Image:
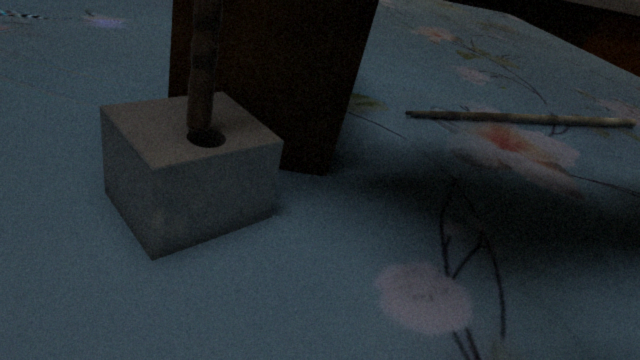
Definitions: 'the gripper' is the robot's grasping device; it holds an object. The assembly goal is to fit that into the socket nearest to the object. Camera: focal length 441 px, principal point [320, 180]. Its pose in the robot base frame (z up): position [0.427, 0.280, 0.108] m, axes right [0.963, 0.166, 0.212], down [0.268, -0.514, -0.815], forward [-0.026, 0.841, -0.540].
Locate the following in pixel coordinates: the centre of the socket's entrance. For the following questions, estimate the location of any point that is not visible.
[206, 137]
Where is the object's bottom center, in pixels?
[198, 126]
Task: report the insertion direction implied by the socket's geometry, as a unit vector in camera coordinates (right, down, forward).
[-0.21, 0.81, 0.54]
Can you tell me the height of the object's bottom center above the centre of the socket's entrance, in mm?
2.4 mm
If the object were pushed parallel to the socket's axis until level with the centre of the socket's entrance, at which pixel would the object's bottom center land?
[197, 133]
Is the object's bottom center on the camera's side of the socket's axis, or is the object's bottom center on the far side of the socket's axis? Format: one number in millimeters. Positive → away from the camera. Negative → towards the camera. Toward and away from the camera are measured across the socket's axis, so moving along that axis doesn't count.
2.3
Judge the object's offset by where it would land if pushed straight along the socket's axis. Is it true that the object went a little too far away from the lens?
Yes
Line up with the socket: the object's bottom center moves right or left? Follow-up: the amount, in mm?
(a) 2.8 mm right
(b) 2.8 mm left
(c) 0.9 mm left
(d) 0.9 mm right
a
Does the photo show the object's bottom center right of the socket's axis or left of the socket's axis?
Left
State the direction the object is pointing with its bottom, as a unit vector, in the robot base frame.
[-0.01, 0.00, -1.00]
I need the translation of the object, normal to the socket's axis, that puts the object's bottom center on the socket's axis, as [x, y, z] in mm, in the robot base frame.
[3.4, -1.2, 0.0]
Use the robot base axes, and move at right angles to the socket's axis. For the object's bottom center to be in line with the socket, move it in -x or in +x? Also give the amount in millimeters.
+x, 3.4 mm
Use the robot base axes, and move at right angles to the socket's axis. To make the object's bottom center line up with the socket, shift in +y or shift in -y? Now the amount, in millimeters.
-y, 1.2 mm
